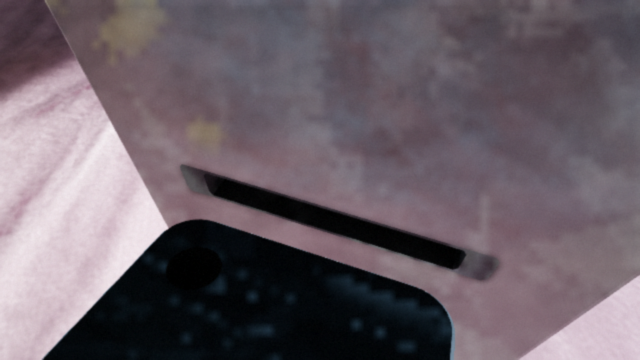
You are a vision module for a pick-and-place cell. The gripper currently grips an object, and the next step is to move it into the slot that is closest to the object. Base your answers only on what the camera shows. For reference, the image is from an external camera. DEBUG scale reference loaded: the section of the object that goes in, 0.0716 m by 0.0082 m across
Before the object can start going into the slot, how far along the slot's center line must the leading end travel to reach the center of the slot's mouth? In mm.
13.9 mm
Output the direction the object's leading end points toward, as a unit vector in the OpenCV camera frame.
[0.32, -0.56, 0.76]
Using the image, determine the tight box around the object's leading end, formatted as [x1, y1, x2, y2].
[197, 213, 436, 310]
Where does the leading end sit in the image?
(308, 259)
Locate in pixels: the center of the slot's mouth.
(325, 219)
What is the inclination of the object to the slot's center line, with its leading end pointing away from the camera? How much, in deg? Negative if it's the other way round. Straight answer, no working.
+14
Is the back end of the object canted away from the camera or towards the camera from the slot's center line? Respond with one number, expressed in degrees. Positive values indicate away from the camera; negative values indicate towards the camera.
-14
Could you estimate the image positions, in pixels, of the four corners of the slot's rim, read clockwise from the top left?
(202, 172), (468, 251), (456, 270), (210, 194)
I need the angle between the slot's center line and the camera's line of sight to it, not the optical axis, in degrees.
59
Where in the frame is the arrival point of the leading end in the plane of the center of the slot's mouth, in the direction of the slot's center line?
(326, 215)
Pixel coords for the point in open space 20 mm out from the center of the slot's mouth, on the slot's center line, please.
(298, 284)
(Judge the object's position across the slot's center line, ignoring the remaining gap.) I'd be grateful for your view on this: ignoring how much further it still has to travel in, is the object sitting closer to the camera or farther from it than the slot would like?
closer
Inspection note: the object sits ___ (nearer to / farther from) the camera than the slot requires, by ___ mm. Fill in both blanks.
Nearer to, 2.2 mm
